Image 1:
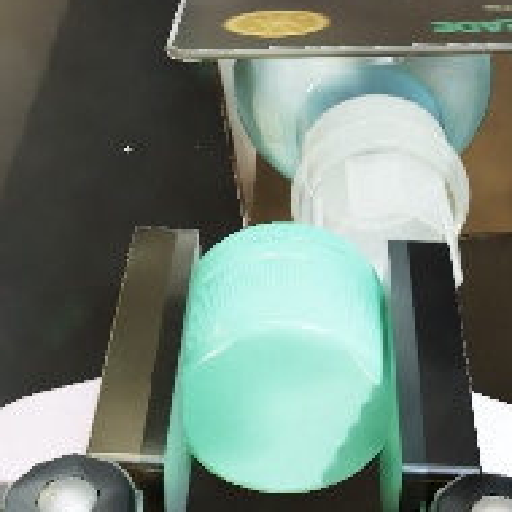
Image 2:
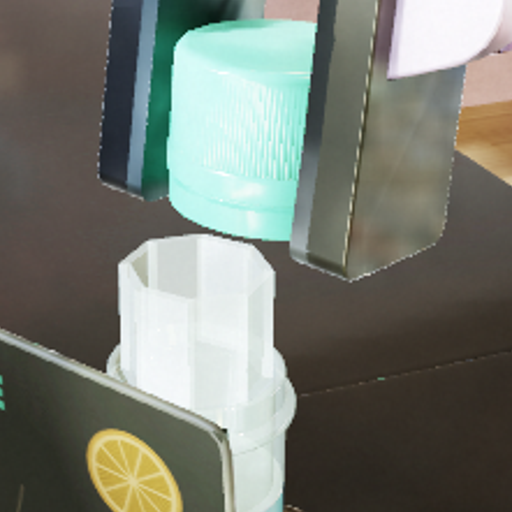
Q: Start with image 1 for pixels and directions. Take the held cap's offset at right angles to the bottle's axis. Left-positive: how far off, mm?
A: 13.7 mm

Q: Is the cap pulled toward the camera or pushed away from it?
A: pulled

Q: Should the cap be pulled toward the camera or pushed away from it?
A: pushed

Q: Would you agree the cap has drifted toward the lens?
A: Yes

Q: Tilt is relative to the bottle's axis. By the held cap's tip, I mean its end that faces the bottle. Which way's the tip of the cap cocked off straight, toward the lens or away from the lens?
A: Toward

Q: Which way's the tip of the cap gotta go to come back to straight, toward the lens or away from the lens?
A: Away

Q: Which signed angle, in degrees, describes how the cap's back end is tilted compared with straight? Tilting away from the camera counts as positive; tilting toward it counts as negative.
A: +4°
